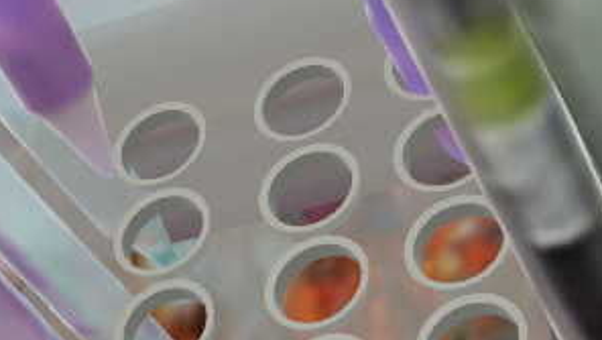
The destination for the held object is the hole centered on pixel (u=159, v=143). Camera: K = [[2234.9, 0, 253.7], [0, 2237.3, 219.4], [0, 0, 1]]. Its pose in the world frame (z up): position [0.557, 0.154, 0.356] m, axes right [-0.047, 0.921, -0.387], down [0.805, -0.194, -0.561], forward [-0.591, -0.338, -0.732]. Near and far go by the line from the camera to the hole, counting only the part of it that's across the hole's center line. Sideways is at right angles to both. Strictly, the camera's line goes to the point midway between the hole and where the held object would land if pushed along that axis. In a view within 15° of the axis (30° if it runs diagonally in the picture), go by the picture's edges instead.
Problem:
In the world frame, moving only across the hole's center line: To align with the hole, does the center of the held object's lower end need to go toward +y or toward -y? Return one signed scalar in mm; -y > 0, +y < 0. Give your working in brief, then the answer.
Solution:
Move to the right ≈ 7.7 mm, along [-0.53, 0.85, 0.00]
Move away from the viewer ≈ 3.7 mm, along [-0.85, -0.53, 0.00]
y: 7.7 × 0.85 + 3.7 × -0.53 = 4.6 mm
=> -4.6
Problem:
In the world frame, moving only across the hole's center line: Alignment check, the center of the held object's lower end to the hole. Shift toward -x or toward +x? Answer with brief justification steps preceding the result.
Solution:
Move to the right ≈ 7.7 mm, along [-0.53, 0.85, 0.00]
Move away from the viewer ≈ 3.7 mm, along [-0.85, -0.53, 0.00]
x: 7.7 × -0.53 + 3.7 × -0.85 = -7.2 mm
=> -x
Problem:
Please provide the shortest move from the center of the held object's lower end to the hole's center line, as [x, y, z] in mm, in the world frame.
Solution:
[-7.2, 4.6, 0.0]
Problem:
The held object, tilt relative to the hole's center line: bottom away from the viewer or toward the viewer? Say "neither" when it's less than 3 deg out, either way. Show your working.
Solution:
If it were straight, the held object would be seen about 46° from end-on
It's seen about 59° from end-on
Its top leans 59 - 46 = 13° away from the viewer, so its bottom points toward the viewer
=> Toward
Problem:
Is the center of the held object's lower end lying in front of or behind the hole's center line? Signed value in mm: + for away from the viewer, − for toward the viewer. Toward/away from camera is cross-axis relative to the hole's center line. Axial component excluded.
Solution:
-3.7
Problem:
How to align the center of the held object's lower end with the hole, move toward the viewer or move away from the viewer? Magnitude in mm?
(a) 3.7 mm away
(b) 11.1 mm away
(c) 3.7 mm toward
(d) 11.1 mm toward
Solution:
a
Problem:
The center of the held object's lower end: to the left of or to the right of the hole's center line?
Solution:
Left
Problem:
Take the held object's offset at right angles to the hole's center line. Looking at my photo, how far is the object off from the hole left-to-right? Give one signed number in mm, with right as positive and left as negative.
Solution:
-7.7 mm
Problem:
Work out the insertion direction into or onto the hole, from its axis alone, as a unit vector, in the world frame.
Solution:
[0.00, 0.00, -1.00]
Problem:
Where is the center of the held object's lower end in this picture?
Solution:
(111, 177)
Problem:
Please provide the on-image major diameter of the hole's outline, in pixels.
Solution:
86 px
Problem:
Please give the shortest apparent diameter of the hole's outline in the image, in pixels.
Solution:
60 px
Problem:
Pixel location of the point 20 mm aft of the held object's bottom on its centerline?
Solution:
(41, 59)
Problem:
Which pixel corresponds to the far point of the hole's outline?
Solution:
(141, 119)
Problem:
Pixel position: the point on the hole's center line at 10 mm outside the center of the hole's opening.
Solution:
(126, 98)
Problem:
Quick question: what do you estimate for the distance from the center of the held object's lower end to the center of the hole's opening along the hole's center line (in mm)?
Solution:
3.7 mm
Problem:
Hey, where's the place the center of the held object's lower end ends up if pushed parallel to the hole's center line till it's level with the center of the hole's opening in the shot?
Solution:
(123, 193)
